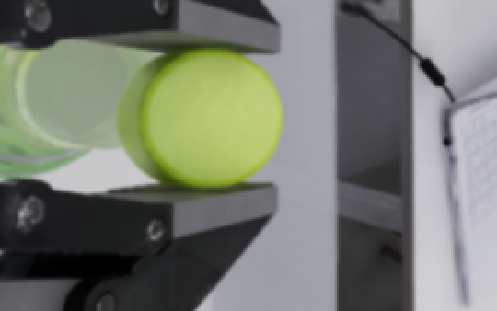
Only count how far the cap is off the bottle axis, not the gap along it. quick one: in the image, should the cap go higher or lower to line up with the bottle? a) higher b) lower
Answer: a
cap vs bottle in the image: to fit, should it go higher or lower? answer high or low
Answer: high
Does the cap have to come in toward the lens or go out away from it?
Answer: in
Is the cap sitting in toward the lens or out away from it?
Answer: out
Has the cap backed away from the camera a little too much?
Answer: Yes
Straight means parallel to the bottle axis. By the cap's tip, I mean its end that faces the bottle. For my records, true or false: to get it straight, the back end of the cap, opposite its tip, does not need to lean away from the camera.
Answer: False
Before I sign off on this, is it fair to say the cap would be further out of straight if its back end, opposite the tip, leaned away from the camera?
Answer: No
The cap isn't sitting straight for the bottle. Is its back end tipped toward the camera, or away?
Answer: Toward
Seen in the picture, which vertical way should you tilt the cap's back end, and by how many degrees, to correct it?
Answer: Down, 5.8°
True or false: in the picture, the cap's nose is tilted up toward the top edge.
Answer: False
